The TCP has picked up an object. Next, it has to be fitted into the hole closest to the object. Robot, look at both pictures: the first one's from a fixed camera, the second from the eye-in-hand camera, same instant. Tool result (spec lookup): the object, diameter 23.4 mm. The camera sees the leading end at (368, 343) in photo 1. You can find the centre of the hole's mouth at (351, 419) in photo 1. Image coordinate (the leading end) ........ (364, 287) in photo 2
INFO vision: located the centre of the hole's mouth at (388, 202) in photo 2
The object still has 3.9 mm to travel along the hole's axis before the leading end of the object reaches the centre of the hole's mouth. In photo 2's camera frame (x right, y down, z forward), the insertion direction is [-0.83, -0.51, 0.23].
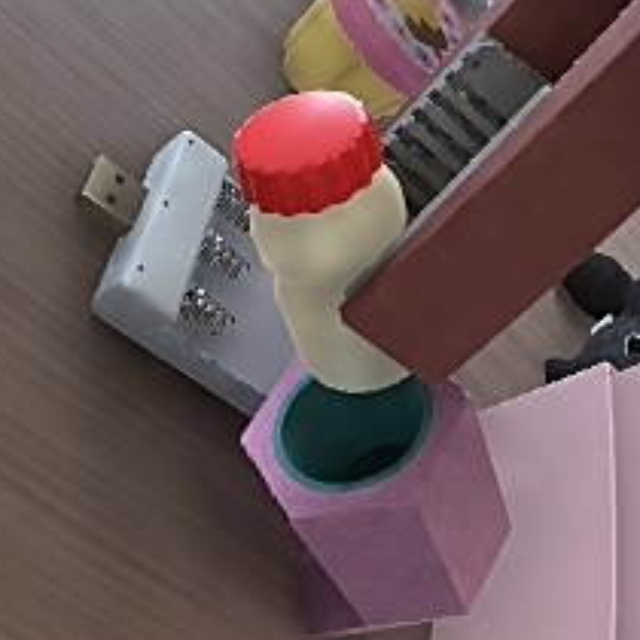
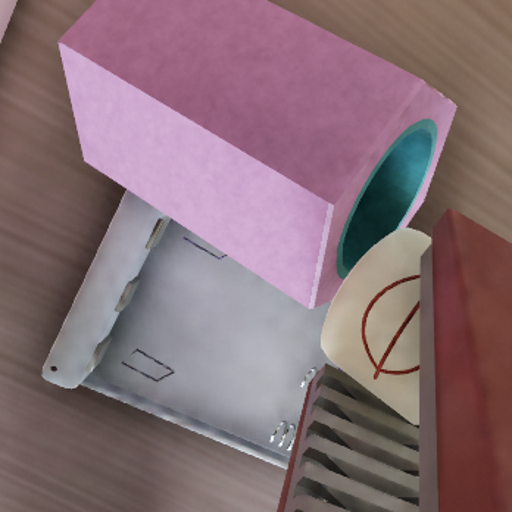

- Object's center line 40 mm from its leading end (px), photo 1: (306, 154)

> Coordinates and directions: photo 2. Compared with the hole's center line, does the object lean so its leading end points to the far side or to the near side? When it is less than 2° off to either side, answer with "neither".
Far side

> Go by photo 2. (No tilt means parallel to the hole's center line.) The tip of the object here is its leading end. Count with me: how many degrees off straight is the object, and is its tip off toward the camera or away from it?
4 degrees, away from the camera.
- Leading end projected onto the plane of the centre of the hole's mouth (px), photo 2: (343, 274)
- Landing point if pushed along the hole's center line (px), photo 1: (374, 357)

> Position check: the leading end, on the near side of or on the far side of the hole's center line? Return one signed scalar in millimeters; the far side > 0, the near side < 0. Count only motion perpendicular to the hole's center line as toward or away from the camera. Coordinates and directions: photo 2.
-1.1

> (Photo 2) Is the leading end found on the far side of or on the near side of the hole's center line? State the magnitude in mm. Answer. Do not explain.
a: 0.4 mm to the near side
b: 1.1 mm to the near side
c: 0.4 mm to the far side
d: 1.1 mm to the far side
b

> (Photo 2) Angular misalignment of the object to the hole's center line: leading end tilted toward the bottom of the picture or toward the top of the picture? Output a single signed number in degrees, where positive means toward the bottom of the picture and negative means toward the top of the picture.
-2

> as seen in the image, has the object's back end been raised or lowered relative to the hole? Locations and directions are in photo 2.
it's been lowered.

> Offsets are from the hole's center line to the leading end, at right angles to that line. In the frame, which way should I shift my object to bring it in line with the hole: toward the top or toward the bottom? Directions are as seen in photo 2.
top
